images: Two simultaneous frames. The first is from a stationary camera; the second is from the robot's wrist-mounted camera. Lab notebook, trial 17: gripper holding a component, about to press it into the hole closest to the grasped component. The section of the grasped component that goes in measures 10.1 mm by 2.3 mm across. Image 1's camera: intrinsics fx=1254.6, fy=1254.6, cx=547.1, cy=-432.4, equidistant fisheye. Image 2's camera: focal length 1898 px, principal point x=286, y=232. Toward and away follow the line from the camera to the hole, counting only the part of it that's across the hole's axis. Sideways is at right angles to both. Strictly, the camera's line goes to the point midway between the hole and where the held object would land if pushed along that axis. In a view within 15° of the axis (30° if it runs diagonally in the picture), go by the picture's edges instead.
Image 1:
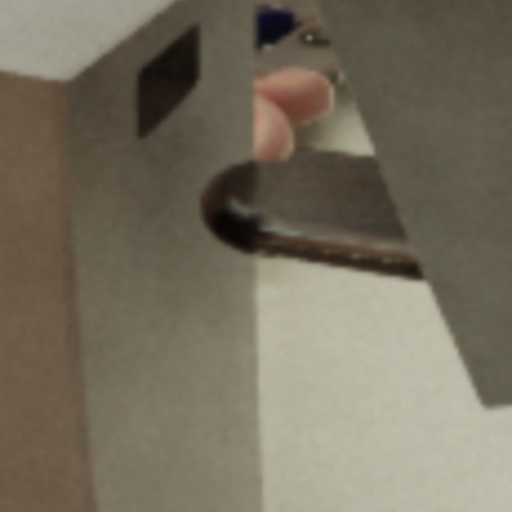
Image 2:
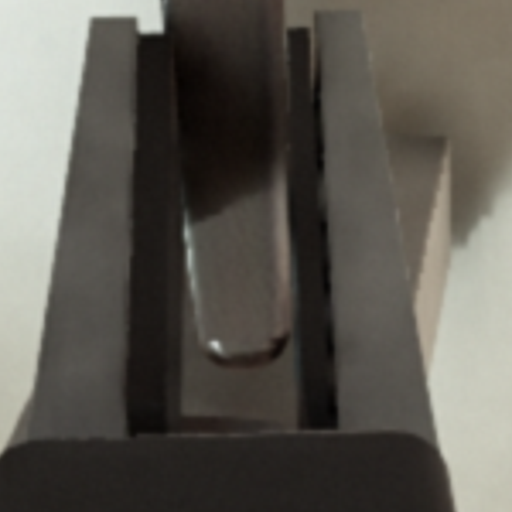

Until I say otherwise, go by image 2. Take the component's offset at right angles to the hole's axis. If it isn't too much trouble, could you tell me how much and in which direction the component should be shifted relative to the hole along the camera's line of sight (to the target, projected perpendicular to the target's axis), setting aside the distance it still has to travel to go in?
6.1 mm toward the camera
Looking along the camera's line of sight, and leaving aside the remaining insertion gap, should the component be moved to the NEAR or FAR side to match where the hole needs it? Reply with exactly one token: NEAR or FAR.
NEAR
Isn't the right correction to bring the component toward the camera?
Yes
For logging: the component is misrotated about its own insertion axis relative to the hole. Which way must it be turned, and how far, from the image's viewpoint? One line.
clockwise 12 degrees
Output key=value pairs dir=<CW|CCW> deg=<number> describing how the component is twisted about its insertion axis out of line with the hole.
dir=CCW deg=12
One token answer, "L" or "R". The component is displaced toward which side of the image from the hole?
R
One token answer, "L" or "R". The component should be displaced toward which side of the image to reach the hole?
L
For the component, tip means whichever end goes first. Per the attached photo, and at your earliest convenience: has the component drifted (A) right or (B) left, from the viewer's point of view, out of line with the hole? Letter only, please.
A
